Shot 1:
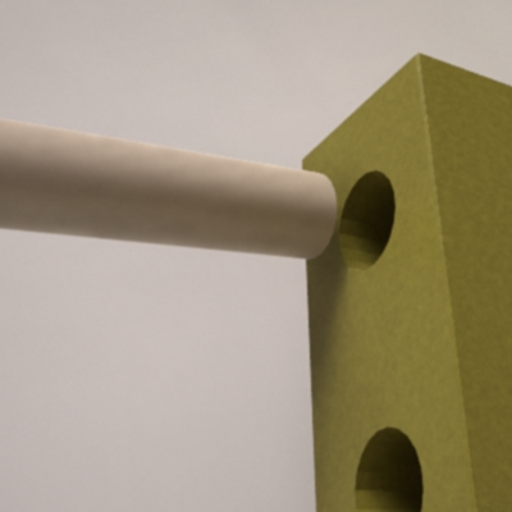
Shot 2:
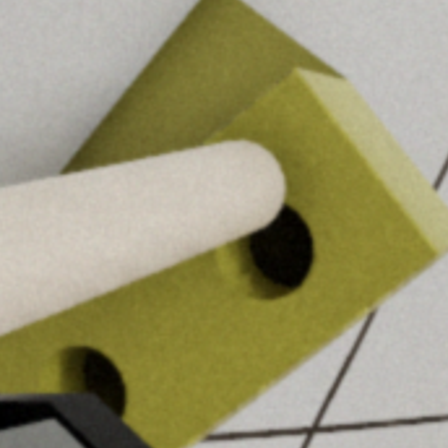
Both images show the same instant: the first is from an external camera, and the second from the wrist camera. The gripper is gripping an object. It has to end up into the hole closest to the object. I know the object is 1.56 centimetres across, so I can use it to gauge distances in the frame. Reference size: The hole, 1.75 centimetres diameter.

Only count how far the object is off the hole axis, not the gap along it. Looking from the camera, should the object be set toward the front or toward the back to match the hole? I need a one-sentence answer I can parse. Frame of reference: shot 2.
It should be set toward the front.
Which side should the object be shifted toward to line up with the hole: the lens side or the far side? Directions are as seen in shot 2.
the lens side
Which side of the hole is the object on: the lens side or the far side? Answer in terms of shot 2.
the far side
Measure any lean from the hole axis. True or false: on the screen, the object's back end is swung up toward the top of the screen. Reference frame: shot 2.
False
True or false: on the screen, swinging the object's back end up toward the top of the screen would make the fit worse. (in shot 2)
False
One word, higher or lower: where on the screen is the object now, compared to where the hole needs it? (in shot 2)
higher
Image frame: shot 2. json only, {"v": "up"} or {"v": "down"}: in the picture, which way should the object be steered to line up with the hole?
{"v": "down"}
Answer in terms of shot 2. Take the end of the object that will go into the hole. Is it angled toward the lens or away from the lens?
Toward the lens
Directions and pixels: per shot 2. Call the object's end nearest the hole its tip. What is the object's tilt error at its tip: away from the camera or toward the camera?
The tip is off by 4° toward the camera.
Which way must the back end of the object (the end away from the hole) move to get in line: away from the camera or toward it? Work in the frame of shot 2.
Toward it
